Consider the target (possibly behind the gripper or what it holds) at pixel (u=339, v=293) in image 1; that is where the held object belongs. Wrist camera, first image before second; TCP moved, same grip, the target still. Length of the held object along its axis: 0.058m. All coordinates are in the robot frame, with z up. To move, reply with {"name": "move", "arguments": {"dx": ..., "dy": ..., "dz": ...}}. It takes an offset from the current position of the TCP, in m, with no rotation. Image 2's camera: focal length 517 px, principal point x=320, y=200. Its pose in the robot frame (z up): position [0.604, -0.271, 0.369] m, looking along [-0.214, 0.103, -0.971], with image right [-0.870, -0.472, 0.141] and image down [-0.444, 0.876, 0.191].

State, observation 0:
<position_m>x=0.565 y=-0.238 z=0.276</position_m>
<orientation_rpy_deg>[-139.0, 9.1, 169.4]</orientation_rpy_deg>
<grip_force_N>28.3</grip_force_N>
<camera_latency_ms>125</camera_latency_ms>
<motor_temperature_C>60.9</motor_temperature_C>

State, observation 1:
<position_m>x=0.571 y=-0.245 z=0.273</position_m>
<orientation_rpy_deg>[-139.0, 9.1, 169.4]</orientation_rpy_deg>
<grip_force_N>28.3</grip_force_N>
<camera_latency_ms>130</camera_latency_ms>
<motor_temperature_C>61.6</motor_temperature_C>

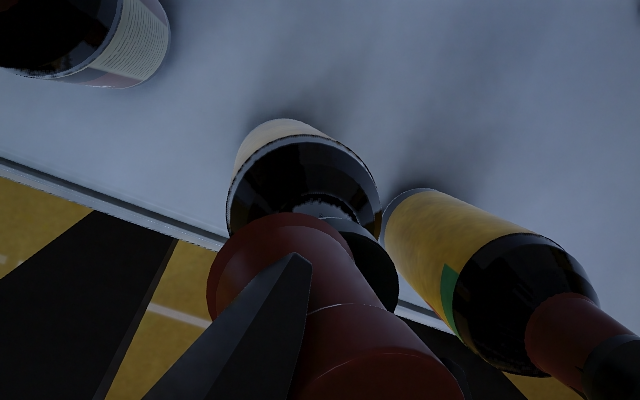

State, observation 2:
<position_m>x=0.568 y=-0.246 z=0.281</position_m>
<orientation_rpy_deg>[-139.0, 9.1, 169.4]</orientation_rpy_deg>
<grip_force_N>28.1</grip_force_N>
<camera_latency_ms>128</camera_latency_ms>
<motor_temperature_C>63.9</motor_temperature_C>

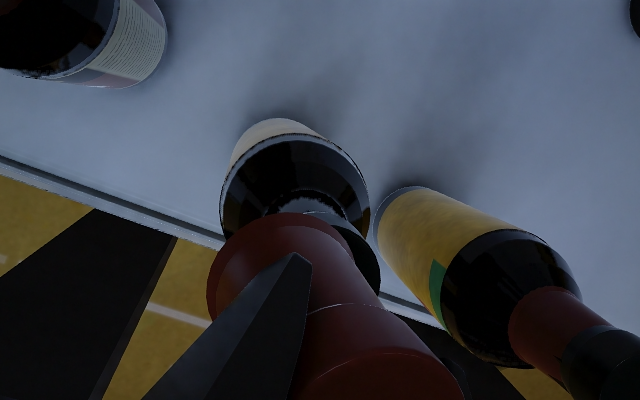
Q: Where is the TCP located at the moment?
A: x=0.568 y=-0.246 z=0.281
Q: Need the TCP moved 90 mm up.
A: {"name": "move", "arguments": {"dx": 0.000, "dy": 0.000, "dz": 0.090}}
